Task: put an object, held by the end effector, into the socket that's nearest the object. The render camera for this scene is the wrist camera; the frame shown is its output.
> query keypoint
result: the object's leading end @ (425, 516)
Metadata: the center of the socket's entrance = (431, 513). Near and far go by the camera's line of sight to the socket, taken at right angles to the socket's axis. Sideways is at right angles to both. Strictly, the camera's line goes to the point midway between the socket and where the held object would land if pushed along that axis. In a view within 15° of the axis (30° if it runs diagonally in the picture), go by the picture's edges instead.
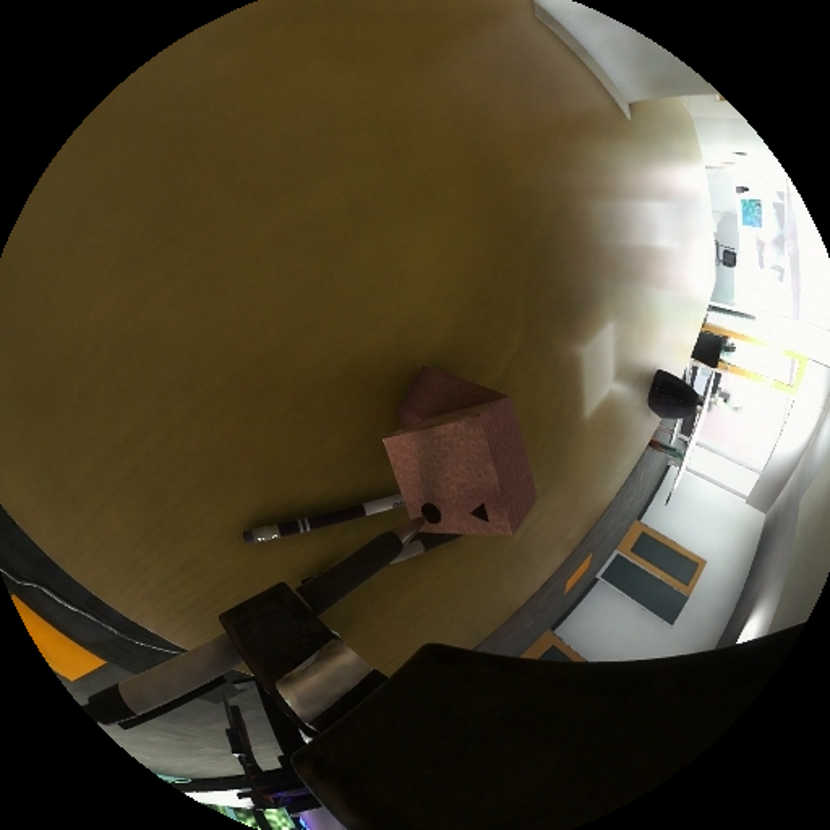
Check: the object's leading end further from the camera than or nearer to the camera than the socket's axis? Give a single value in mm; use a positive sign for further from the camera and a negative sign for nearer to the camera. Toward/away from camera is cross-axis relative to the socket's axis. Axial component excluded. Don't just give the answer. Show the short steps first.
Leading end at (425, 516), socket at (431, 513)
Gap along the axis ≈ 1.6 mm
Pushed straight in, it lands at (428, 514)
Its miss has a component of 3.1 px further from the camera
Scale that way ≈ 1.72 px/mm
Offset = 3.1 / 1.72 = 1.8 mm
Final answer: 1.8
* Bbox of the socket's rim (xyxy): [421, 503, 441, 524]
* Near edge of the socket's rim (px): (437, 508)
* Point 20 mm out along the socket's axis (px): (397, 540)
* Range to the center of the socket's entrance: 11.9 cm
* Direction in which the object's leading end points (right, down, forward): [0.62, -0.25, 0.75]
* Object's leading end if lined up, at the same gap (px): (428, 515)
